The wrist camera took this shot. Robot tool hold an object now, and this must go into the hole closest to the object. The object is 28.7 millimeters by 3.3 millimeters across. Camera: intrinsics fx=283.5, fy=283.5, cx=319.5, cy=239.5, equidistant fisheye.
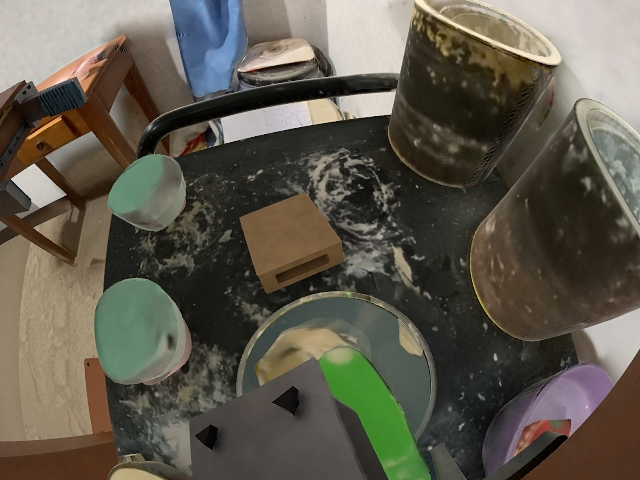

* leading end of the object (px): [333, 347]
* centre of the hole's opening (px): [303, 268]
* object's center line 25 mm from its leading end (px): [358, 394]
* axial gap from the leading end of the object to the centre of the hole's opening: 53.6 mm
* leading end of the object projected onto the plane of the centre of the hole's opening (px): [295, 272]
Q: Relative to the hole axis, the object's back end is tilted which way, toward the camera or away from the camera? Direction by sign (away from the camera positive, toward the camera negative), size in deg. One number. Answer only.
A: 9
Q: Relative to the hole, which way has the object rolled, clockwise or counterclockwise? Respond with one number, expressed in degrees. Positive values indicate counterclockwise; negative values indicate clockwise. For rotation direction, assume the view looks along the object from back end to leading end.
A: -15
